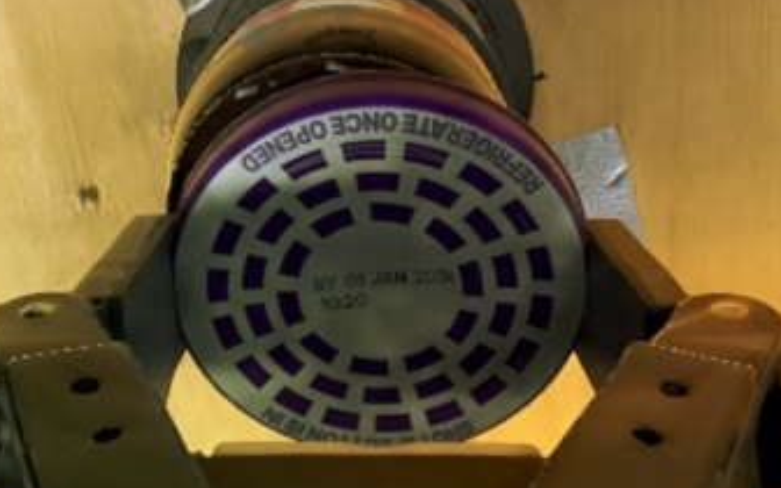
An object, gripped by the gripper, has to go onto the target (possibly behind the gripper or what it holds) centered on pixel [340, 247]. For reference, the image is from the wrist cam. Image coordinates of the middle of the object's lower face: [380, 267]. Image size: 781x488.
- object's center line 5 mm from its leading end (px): [380, 284]
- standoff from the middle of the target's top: 0.0070 m
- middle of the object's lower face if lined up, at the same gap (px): [339, 263]
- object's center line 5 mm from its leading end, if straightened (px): [380, 279]
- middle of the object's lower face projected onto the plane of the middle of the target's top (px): [379, 251]
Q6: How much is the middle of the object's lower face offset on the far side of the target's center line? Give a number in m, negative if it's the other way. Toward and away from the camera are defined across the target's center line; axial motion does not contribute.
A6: 0.0006
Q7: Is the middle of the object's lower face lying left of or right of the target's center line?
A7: right
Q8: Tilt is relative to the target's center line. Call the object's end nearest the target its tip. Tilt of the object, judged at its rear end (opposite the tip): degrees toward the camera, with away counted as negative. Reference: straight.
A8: -9°
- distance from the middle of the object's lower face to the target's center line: 0.0065 m
